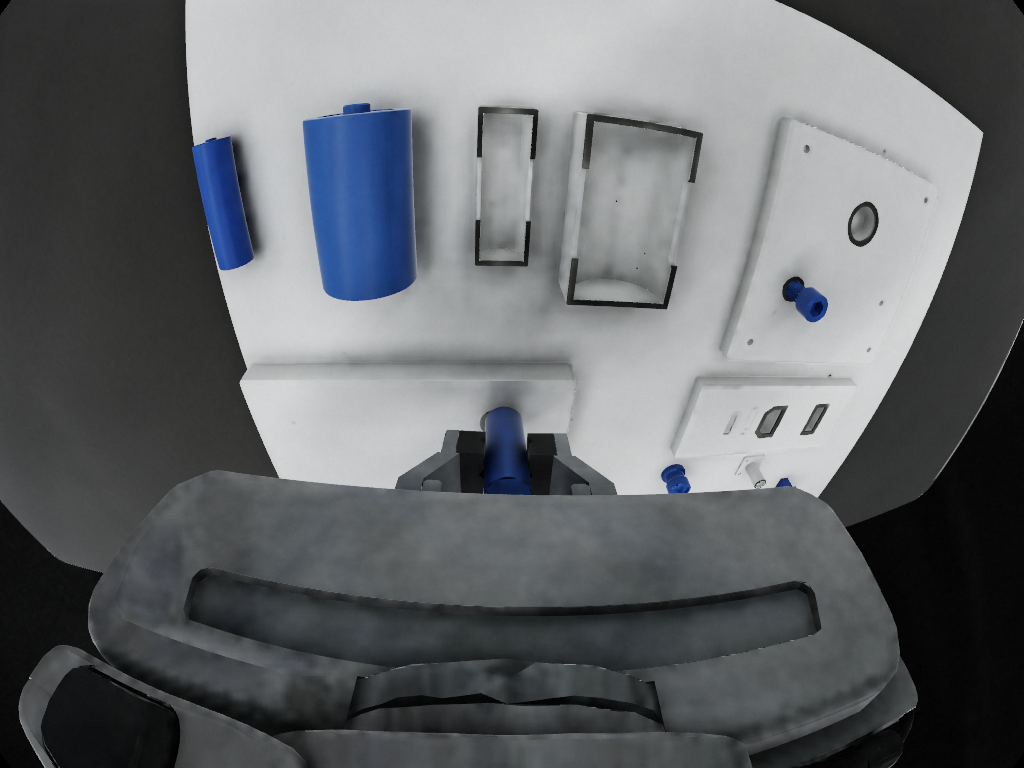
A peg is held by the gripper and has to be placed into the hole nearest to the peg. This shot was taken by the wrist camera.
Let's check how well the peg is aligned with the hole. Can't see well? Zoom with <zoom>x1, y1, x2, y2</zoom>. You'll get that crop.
<zoom>390, 340, 580, 530</zoom>
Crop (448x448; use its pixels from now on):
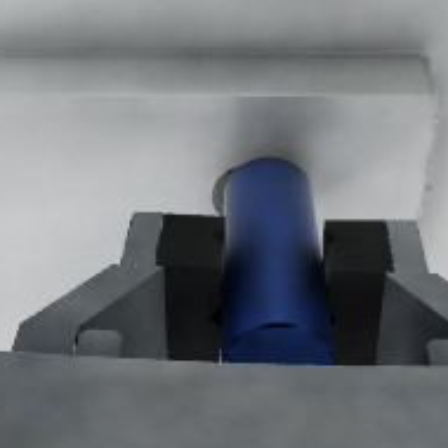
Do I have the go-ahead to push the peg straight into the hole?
No. Swing the peg's tail end 13° away from the camera, pivoting on its leading end. Shift the peg 2.1 mm left and 4.0 mm away from the camera. Then guide it straight in.
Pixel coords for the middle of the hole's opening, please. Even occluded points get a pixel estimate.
[257, 196]
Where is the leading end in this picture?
[268, 194]
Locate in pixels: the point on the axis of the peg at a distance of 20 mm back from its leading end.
[271, 255]
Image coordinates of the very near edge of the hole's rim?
[254, 162]
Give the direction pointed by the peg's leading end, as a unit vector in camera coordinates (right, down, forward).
[-0.04, -0.42, 0.91]
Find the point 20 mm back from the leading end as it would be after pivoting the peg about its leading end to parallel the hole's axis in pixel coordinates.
[274, 275]
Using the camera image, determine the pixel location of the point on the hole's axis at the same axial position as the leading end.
[258, 211]
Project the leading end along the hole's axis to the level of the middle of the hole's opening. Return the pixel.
[267, 180]
